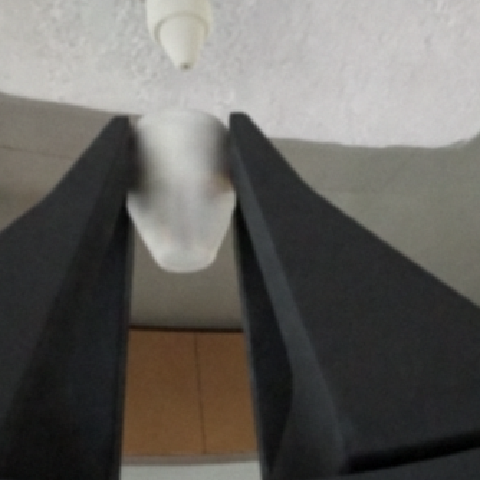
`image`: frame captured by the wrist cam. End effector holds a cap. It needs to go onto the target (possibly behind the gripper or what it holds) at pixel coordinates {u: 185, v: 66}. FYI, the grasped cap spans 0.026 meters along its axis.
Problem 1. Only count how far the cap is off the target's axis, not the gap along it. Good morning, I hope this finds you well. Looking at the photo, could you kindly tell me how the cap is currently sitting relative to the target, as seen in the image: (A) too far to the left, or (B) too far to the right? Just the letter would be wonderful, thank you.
A
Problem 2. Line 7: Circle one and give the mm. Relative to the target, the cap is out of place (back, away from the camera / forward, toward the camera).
Back, away from the camera, 6.9 mm
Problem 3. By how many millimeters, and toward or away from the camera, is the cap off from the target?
6.9 mm away from the camera.
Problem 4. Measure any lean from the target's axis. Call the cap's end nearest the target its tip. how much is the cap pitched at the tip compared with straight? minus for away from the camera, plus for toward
-2°
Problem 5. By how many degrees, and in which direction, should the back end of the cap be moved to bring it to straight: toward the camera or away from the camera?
2°, away from the camera
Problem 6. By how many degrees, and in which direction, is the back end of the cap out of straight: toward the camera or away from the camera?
2°, toward the camera
